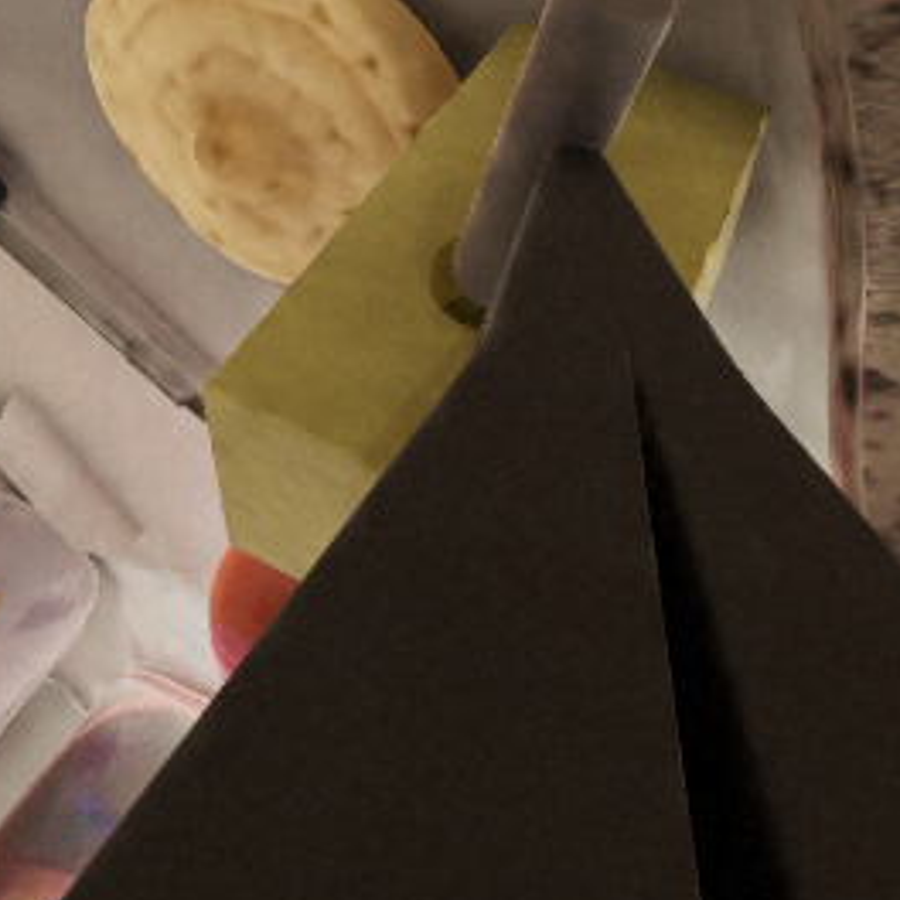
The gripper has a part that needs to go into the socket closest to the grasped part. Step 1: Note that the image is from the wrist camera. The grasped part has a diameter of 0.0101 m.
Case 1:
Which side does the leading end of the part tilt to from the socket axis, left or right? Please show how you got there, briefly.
Leading end at [494, 276]
30 mm back along its center line: [570, 100]
If it were straight, that would be at [515, 63]
The difference has a component of 57.4 px right
At about 10.82 px/mm, that's 57.4 / 10.82 = 5.3 mm
Its rear end leans asin(5.3 / 30) = 10° that way, so its leading end points left
Answer: left
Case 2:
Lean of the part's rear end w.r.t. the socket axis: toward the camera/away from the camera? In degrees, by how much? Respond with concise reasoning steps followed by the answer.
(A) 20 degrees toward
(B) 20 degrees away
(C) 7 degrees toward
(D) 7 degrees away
Leading end at [494, 276]
30 mm back along its center line: [570, 100]
If it were straight, that would be at [515, 63]
The difference has a component of 25.0 px toward the camera
At about 6.7 px/mm, that's 25.0 / 6.7 = 3.7 mm
Its rear end leans asin(3.7 / 30) = 7° that way, so its leading end points away from the camera
Answer: C
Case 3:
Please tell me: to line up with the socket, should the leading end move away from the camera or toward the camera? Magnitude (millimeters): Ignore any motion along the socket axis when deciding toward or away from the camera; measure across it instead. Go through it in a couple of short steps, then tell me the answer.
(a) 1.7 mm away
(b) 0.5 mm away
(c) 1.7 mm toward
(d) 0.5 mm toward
Leading end at [494, 276], socket at [495, 276]
Gap along the axis ≈ 2.0 mm
Pushed straight in, it lands at [493, 288]
Its miss has a component of 12.0 px toward the camera
Scale that way ≈ 6.92 px/mm
Offset = 12.0 / 6.92 = 1.7 mm
Answer: a
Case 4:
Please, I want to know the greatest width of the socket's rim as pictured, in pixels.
134
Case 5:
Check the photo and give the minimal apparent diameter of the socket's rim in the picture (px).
104
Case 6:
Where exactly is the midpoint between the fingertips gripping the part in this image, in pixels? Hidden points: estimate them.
[559, 192]
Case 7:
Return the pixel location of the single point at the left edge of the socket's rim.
[428, 270]
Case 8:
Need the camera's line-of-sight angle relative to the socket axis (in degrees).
41
